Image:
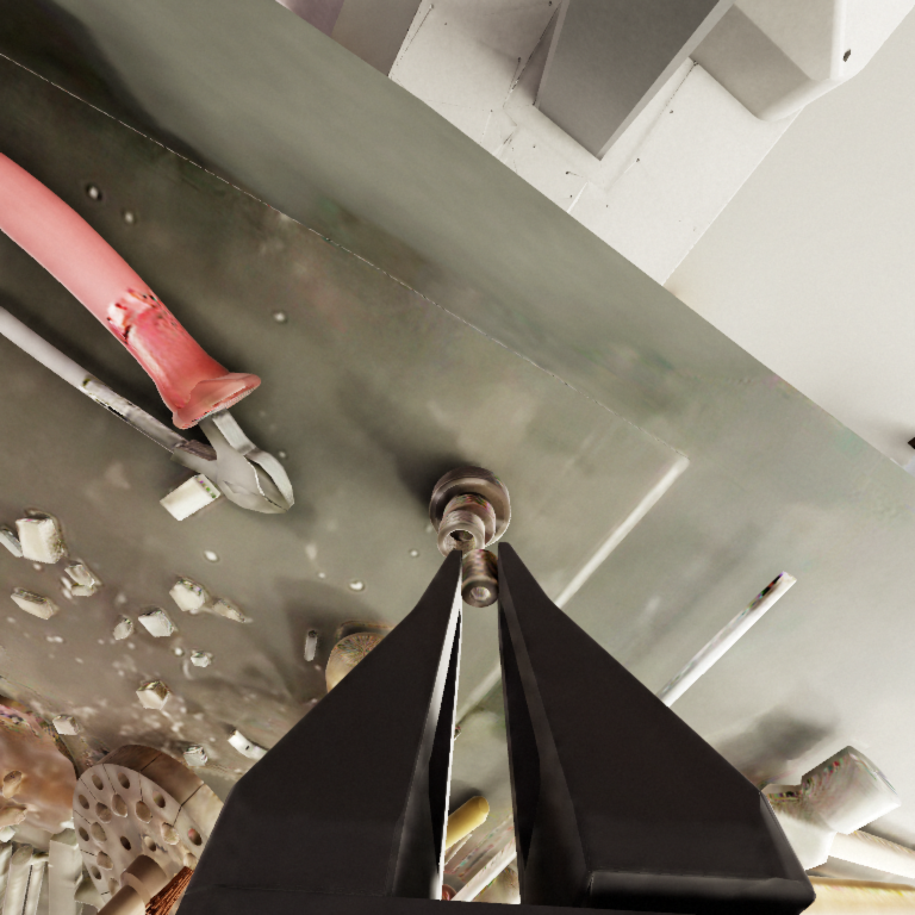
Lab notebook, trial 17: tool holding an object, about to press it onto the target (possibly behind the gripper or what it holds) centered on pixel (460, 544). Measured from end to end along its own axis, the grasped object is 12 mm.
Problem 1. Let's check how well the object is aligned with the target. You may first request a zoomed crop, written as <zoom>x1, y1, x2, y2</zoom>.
<zoom>380, 480, 520, 620</zoom>
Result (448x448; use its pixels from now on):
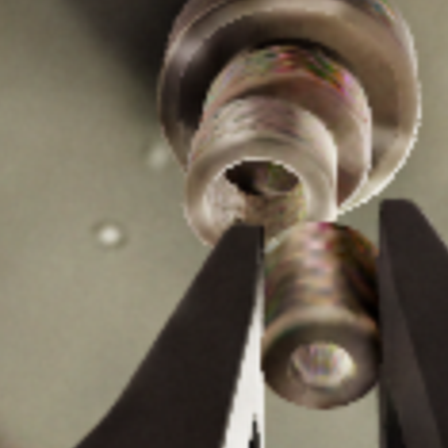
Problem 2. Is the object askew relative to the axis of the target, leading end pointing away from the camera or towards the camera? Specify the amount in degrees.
towards, 7°
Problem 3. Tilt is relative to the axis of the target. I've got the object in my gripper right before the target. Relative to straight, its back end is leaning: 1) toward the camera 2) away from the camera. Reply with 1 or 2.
2
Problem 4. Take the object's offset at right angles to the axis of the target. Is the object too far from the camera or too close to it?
Too close to the camera, by 2 mm.
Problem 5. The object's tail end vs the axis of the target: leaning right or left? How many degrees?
right, 1°
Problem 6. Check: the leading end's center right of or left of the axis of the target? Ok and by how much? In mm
right, 6 mm
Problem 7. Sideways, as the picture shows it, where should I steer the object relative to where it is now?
Further left
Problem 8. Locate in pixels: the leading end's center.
(320, 263)
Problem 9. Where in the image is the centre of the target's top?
(259, 205)
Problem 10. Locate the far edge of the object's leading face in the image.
(317, 308)
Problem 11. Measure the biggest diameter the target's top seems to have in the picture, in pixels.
156 px
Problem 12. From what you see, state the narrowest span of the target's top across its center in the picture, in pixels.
131 px
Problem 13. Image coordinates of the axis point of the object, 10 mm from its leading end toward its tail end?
(322, 346)
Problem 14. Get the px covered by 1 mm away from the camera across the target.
8.3
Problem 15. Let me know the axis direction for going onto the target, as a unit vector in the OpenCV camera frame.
[0.06, -0.37, 0.93]
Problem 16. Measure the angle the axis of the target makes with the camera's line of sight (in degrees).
34°
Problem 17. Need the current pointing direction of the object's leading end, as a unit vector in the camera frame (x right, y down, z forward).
[0.04, -0.48, 0.88]
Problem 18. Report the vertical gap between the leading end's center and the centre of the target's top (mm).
12 mm
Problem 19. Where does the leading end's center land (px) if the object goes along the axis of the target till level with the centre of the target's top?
(321, 188)
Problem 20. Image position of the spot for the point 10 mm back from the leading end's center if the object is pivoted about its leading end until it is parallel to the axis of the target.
(320, 335)
